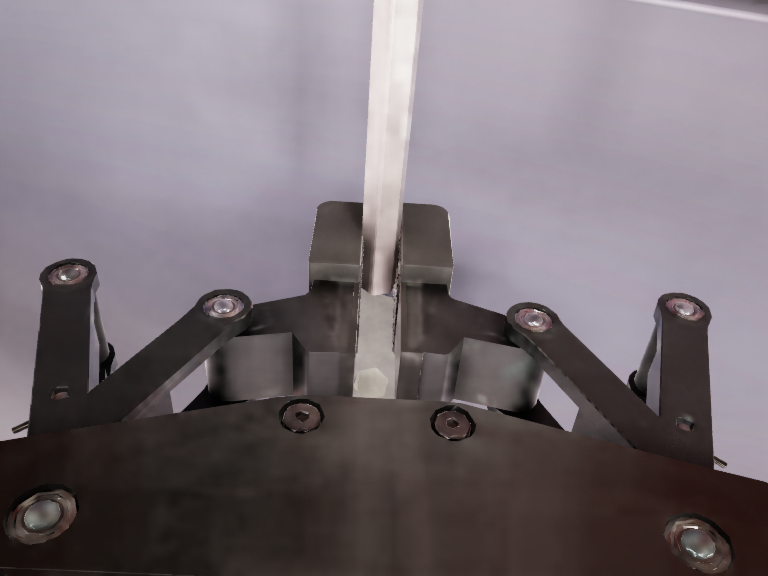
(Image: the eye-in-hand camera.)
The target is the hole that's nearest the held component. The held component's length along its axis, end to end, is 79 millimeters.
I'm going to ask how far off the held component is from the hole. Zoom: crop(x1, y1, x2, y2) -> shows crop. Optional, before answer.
crop(170, 170, 490, 490)
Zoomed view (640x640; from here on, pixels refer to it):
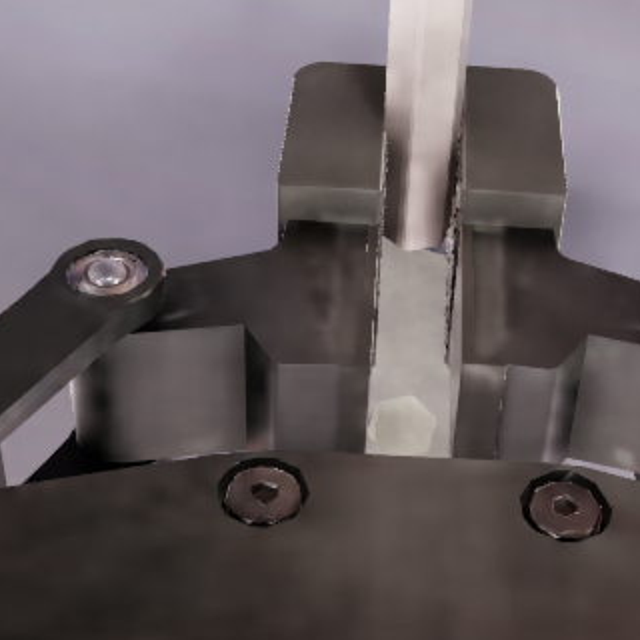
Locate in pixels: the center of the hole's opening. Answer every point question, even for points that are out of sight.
(402, 426)
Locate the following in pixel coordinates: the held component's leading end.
(414, 229)
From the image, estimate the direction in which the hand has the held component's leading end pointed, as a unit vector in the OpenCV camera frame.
[-0.06, 0.71, 0.70]
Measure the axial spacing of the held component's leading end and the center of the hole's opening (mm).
34.1 mm
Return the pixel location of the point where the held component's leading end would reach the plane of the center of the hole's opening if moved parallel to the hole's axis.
(401, 391)
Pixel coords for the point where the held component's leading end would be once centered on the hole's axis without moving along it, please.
(415, 270)
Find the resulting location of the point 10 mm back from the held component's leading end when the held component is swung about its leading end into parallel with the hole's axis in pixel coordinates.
(419, 164)
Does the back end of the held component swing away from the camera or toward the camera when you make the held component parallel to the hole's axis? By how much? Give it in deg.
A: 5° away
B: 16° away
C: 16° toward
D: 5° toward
C
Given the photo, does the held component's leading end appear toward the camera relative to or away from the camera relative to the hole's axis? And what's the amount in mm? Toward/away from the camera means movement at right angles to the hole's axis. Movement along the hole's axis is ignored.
away, 3.9 mm
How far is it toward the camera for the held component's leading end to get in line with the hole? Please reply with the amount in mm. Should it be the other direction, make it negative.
3.9
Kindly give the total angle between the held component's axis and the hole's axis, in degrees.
16°
